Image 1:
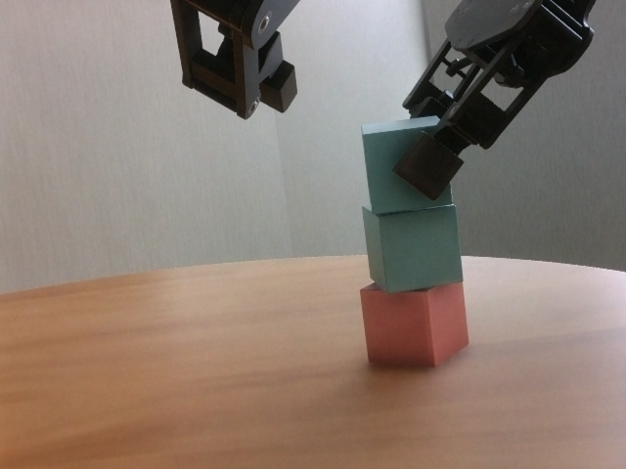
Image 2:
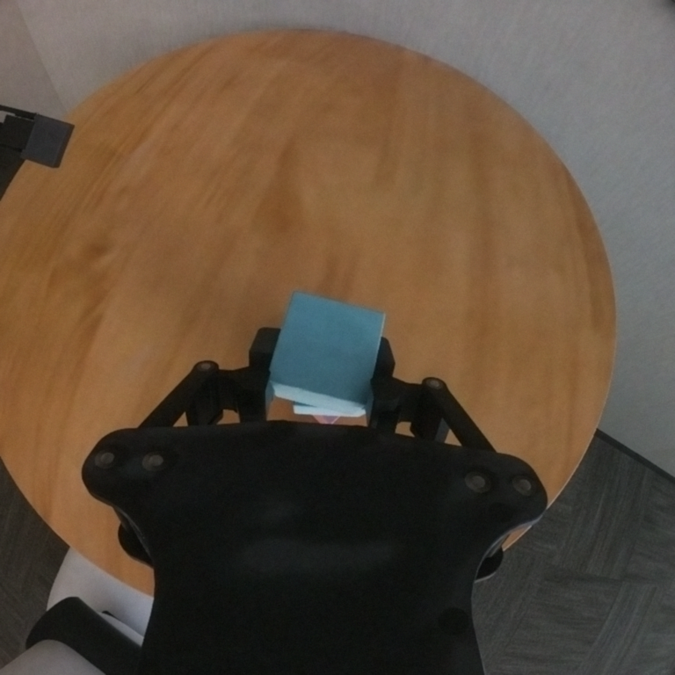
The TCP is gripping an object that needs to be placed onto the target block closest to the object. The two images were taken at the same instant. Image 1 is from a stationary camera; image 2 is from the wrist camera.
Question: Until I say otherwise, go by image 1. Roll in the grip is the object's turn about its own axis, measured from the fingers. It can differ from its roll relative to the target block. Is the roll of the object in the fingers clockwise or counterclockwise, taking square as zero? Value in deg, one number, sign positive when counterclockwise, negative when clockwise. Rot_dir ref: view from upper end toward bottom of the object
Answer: -10
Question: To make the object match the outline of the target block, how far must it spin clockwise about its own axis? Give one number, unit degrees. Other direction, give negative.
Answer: -11
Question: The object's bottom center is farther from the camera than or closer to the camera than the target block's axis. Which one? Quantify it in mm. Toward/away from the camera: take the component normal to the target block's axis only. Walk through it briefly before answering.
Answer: Image 1: bottom at [409, 202], target block at [407, 205]
Image 2: bottom at [323, 368], target block at [334, 369]
Let g be the gap along the axis, d the offset away from image 1's camera, and s the offset to the right in image 1
s ≈ 1.1 mm
In image 1 it looks 1.0 mm out along the axis: 0.99 g + 0.16 d = 1.0
In image 2 it looks -3.9 mm across the axis (right is positive): 0.99 d + 0.15 s = -3.9
Solving: g = 1.7 mm, d = -4.1 mm
=> 4.1 mm closer
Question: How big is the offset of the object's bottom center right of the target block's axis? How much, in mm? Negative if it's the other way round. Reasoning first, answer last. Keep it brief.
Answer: Bottom at [409, 202], target block at [407, 205]
Gap along the axis ≈ 1.7 mm
Pushed straight on, it lands at [410, 206]
Its miss has a component of 2.9 px right
Scale that way ≈ 2.61 px/mm
Offset = 2.9 / 2.61 = 1.1 mm
=> 1.1
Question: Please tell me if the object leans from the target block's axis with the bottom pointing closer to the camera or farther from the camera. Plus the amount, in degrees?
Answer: 2 deg farther
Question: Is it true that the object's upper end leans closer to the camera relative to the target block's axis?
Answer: yes
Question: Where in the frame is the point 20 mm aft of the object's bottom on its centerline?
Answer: [404, 150]
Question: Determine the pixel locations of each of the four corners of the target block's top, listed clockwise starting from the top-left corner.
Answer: [360, 206], [433, 194], [456, 204], [378, 216]
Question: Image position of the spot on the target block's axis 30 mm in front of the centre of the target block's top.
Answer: [398, 128]
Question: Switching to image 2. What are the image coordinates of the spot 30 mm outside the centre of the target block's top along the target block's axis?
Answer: [344, 348]
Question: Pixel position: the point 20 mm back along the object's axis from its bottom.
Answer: [326, 354]
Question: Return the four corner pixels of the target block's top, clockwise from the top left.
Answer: [298, 329], [373, 335], [372, 410], [292, 406]
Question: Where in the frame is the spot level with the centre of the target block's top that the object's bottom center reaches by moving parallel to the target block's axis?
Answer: [323, 369]
